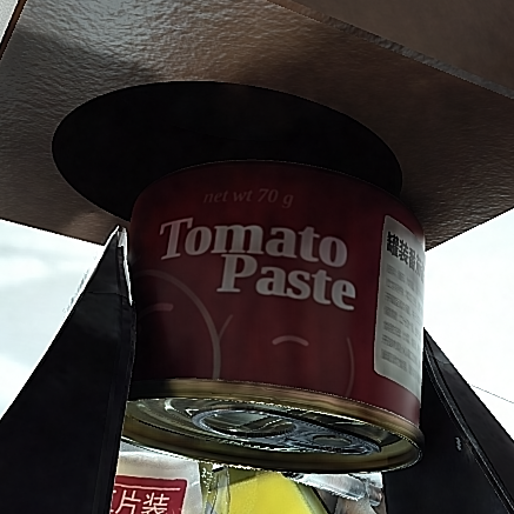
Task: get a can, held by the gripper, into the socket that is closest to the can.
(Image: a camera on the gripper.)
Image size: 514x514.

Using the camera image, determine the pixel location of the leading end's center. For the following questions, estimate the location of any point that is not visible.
(277, 228)
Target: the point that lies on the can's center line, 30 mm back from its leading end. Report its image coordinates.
(260, 390)
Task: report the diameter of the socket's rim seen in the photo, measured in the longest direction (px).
352 px
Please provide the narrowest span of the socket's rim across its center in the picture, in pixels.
160 px
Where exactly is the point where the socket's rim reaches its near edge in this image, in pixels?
(229, 82)
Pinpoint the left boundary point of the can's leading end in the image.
(134, 211)
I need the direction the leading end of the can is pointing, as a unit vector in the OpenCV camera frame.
[0.11, -0.91, 0.40]
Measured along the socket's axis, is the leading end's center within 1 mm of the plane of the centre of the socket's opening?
yes
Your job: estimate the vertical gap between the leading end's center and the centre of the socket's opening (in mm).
0.8 mm
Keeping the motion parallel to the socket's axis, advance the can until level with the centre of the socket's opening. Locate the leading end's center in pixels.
(278, 224)
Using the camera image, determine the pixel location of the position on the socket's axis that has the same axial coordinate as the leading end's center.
(226, 182)
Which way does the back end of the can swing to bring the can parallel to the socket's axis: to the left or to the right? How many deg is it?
right, 1°
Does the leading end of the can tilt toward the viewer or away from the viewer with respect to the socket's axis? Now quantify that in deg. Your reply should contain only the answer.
away, 1°
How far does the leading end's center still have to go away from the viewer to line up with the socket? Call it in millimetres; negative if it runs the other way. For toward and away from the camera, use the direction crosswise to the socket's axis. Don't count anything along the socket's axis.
-16.2
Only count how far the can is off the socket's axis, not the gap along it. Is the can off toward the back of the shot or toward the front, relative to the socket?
Toward the back
